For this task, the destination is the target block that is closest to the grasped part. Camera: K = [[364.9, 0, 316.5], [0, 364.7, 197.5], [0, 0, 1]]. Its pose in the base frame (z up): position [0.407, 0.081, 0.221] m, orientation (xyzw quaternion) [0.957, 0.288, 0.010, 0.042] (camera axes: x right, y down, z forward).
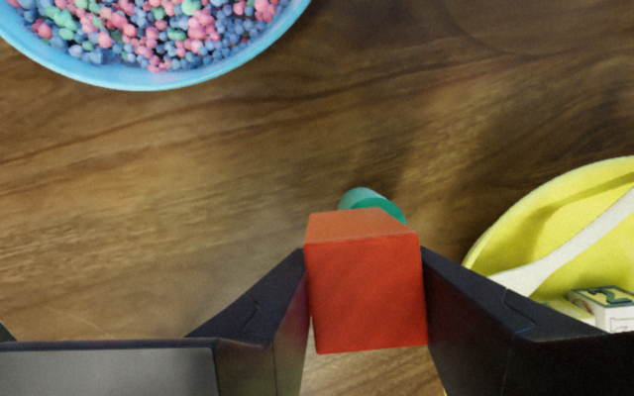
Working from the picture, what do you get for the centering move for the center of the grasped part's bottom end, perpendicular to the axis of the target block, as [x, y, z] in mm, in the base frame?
[7.9, 10.7, 0.0]
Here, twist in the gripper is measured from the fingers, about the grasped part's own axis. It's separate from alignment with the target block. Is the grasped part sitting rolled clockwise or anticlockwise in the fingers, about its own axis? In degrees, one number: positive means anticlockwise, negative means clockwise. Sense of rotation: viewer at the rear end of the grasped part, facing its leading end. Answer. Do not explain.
6
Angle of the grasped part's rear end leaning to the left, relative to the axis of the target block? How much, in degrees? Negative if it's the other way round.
0
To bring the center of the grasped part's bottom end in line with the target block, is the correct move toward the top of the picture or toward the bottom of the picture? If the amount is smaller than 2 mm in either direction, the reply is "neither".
Up
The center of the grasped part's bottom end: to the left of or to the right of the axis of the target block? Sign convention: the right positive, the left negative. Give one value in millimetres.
-12.5
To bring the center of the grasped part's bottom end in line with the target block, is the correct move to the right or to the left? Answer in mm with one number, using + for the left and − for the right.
-12.5
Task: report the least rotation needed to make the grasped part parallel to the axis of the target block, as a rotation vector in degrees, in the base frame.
[0, 0, 0]
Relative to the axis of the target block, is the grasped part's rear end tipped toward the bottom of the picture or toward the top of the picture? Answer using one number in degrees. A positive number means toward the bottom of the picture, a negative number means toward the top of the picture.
0
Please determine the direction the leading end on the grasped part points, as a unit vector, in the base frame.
[0.01, 0.00, -1.00]
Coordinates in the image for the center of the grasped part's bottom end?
(348, 244)
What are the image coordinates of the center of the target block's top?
(374, 228)
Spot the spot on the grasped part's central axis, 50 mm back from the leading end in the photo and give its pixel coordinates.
(362, 281)
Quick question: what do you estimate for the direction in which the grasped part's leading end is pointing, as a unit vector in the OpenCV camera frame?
[0.01, -0.08, 1.00]
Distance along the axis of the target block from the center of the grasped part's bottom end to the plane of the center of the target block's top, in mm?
Hard to tell when looking along the axis: roughly 0 to 16 mm. A look from the side would settle it.
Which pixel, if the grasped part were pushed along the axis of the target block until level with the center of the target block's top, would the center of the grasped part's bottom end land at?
(346, 238)
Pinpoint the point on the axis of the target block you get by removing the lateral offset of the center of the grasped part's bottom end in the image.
(379, 233)
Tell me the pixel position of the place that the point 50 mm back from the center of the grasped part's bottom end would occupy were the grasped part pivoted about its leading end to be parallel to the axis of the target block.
(363, 282)
